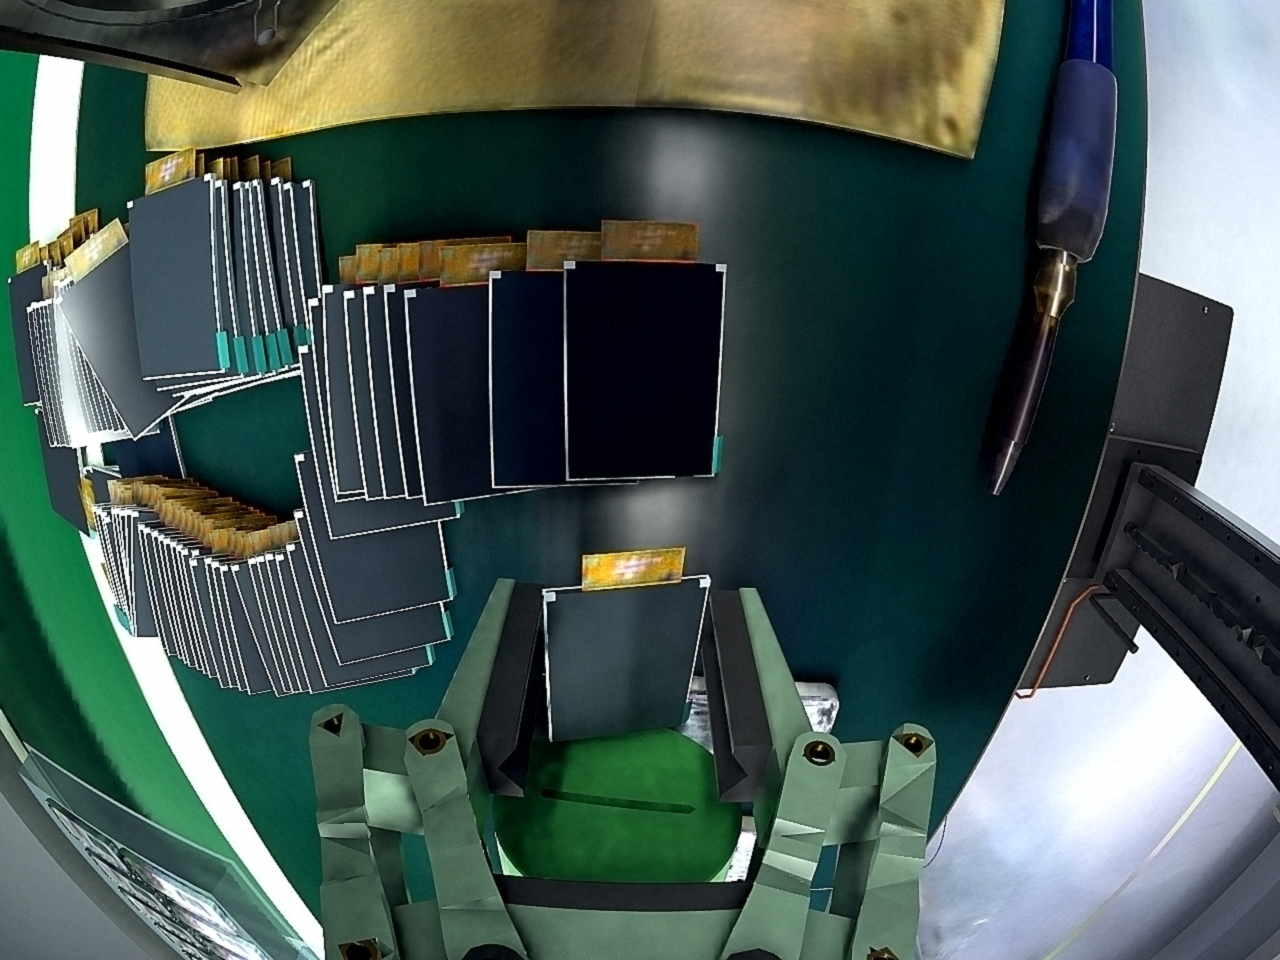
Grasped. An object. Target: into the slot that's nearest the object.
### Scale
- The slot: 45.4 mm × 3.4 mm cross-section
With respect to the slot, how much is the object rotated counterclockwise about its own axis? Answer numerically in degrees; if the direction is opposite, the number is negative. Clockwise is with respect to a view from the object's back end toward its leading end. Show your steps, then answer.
Across its leading end, its midline runs from (549, 741) to (688, 722)
Matched to the slot, that would run from (550, 723) to (691, 739)
So it's rolled about 19° counterclockwise
=> 19

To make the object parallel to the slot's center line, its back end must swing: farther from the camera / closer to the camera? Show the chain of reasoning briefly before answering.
If it were straight, the object would be seen about 44° from end-on
It's seen about 37° from end-on
Its back end leans 44 - 37 = 7° closer to the camera, so its leading end points farther from the camera
=> farther

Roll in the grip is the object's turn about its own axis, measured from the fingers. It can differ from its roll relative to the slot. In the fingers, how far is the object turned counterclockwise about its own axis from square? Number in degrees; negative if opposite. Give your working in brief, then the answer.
Across its leading end, its midline runs from (549, 741) to (688, 722)
Square in the fingers, that would run from (549, 728) to (691, 734)
So it's rolled about 13° counterclockwise
=> 13

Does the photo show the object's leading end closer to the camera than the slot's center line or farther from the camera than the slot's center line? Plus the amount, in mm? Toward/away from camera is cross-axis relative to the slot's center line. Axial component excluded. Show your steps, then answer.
Leading end at (620, 732), slot at (617, 802)
Gap along the axis ≈ 6.3 mm
Pushed straight in, it lands at (619, 745)
Its miss has a component of 57.1 px farther from the camera
Scale that way ≈ 2.42 px/mm
Offset = 57.1 / 2.42 = 23.6 mm
=> farther, 23.6 mm

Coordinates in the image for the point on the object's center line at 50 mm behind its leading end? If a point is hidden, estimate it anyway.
(627, 617)

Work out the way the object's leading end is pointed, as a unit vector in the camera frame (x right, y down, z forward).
[-0.06, 0.87, 0.48]

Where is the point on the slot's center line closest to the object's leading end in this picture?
(618, 790)

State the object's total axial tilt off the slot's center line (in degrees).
7°
